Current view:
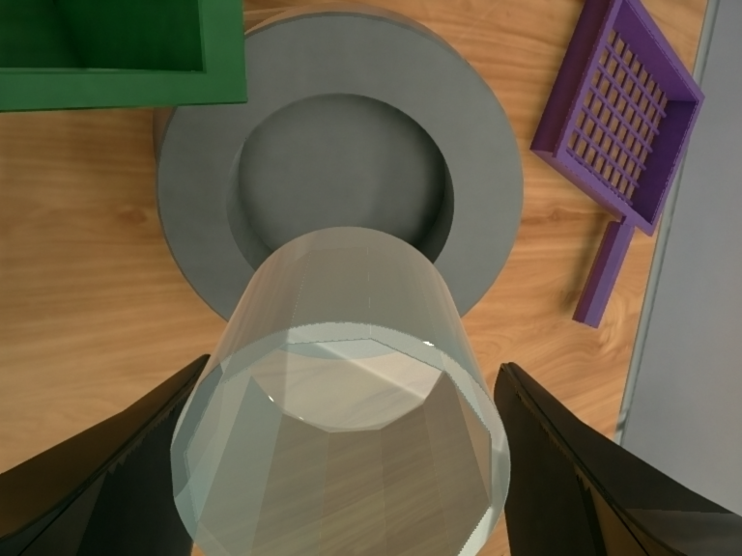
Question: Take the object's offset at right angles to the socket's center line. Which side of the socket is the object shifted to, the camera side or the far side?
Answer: The far side, 27.9 mm.
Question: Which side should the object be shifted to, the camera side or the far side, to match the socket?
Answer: The camera side, 27.9 mm.
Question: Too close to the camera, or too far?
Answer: Too far.
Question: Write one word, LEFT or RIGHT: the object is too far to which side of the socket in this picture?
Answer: RIGHT
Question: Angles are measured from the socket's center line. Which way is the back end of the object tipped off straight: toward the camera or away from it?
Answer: The back end is tipped toward the camera.
